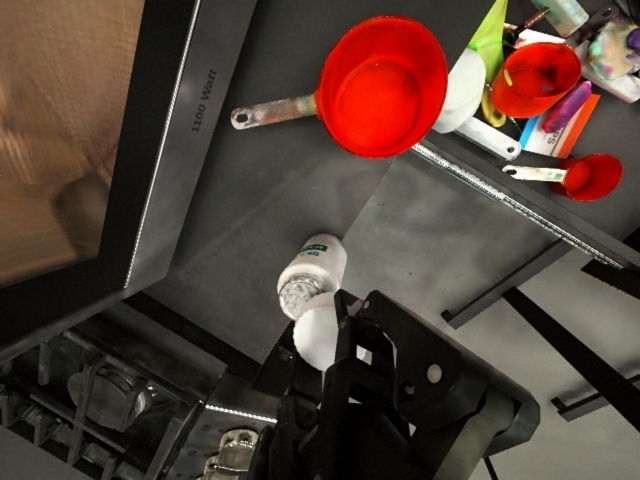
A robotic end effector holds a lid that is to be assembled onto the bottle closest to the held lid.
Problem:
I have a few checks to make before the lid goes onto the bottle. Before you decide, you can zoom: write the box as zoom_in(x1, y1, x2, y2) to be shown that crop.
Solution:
zoom_in(240, 240, 440, 440)
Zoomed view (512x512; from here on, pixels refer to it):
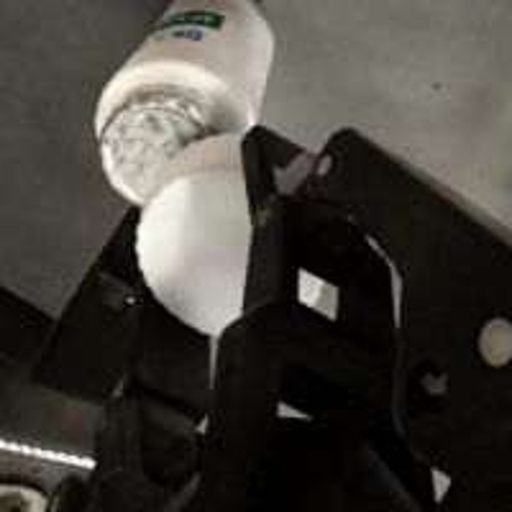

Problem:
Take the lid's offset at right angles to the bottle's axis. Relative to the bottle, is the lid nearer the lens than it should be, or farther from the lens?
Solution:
Farther

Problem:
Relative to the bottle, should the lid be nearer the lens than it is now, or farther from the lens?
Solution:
Nearer

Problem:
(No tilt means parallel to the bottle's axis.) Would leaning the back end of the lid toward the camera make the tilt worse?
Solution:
Yes

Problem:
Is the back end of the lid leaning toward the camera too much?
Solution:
Yes

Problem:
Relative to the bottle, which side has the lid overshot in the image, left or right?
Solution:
Right

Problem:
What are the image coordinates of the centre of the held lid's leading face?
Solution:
(237, 216)

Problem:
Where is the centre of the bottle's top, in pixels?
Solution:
(161, 159)

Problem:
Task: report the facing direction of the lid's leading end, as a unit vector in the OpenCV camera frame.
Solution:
[0.19, -0.18, 0.97]

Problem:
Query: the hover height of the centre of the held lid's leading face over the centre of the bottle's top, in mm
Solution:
6.4

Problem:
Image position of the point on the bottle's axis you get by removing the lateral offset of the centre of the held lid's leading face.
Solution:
(155, 171)

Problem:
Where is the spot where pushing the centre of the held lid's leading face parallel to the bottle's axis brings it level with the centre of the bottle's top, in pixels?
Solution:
(240, 203)

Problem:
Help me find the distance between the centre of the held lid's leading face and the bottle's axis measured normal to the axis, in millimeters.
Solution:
27.3

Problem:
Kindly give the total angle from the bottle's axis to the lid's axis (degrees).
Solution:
7
